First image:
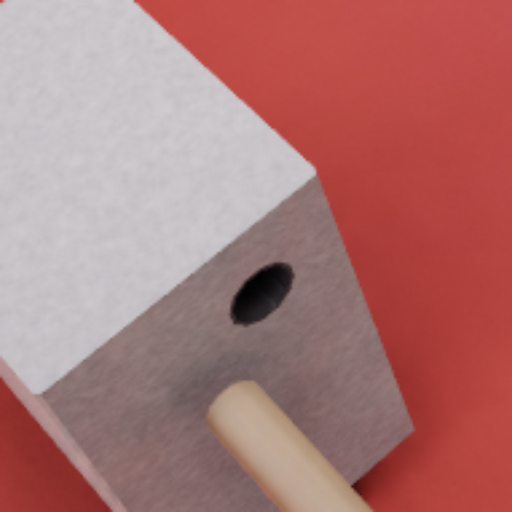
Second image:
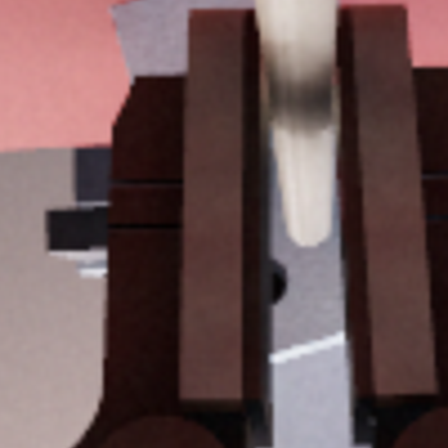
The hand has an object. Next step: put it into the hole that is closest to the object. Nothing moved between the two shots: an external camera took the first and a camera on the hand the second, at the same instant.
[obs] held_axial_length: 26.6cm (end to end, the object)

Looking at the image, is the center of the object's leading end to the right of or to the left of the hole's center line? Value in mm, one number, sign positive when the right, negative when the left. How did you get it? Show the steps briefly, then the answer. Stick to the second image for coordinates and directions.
Leading end at [308, 224], hole at [261, 281]
Gap along the axis ≈ 4.1 mm
Pushed straight in, it lands at [308, 227]
Its miss has a component of 46.7 px to the right
Scale that way ≈ 6.51 px/mm
Offset = 46.7 / 6.51 = 7.2 mm
Final answer: 7.2
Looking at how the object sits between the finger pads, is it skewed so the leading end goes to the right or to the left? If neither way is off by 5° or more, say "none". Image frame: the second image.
none
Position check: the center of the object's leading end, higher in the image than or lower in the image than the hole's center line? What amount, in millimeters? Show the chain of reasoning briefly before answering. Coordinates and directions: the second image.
Leading end at [308, 224], hole at [261, 281]
Gap along the axis ≈ 4.1 mm
Pushed straight in, it lands at [308, 227]
Its miss has a component of 54.4 px toward the top of the picture
Scale that way ≈ 6.49 px/mm
Offset = 54.4 / 6.49 = 8.4 mm
Final answer: 8.4 mm higher
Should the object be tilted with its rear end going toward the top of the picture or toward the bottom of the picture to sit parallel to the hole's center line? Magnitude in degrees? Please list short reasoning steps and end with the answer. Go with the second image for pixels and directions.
Leading end at [308, 224]
50 mm back along its center line: [304, 149]
If it were straight, that would be at [308, 175]
The difference has a component of 26.0 px toward the top of the picture
At about 8.49 px/mm, that's 26.0 / 8.49 = 3.1 mm
Its rear end leans asin(3.1 / 50) = 4° that way, so its leading end points toward the bottom of the picture
Final answer: 4° down
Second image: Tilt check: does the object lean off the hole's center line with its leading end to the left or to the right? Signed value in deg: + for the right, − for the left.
1
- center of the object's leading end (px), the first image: [229, 402]
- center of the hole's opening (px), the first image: [262, 294]
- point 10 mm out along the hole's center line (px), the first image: [320, 353]
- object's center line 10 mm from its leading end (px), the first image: [287, 467]
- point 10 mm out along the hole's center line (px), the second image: [259, 276]
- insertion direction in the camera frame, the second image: [-0.05, 0.13, 0.99]
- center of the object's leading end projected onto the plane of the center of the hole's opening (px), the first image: [206, 377]
